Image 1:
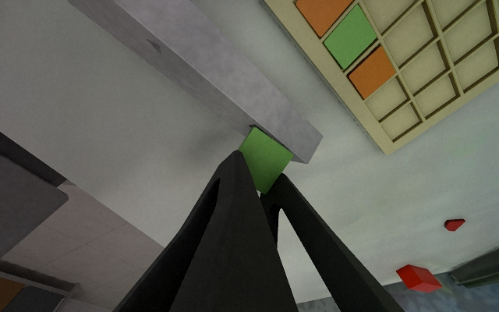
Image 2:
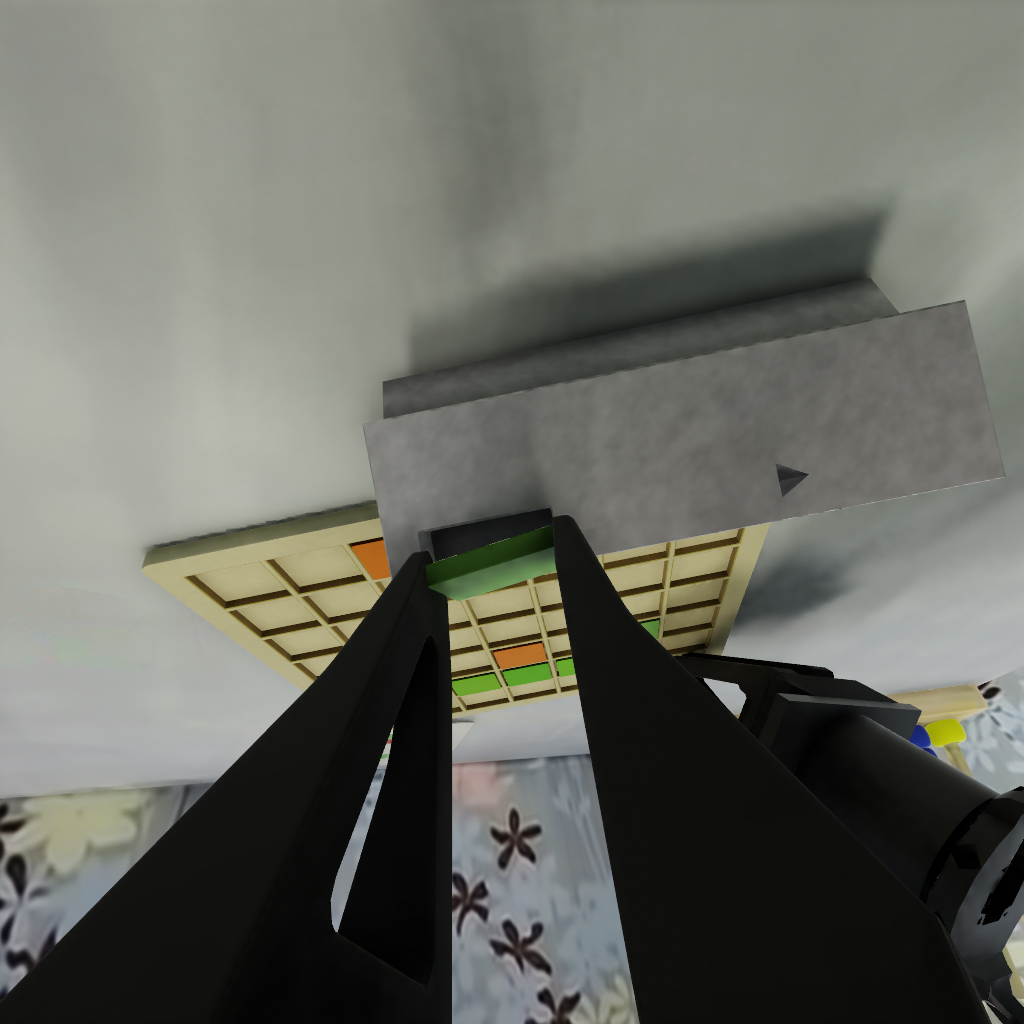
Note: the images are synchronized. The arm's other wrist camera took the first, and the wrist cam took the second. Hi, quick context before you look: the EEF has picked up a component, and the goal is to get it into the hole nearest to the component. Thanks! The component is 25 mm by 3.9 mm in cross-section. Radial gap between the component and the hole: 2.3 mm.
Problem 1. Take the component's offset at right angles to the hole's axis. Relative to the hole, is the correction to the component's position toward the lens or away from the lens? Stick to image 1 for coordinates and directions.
Away from the lens
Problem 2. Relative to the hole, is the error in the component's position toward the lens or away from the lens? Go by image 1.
Toward the lens
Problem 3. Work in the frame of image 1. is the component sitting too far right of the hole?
yes
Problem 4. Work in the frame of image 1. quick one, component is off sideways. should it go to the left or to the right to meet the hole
to the left
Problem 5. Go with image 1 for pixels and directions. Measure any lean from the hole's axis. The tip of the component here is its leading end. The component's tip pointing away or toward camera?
toward
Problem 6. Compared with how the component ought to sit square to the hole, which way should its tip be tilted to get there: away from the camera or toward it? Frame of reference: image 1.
Away from the camera
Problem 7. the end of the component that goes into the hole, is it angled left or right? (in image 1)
right
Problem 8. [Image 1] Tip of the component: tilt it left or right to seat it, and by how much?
Left by 3.2°
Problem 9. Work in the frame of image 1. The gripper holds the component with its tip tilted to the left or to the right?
The tip is tilted to the right.
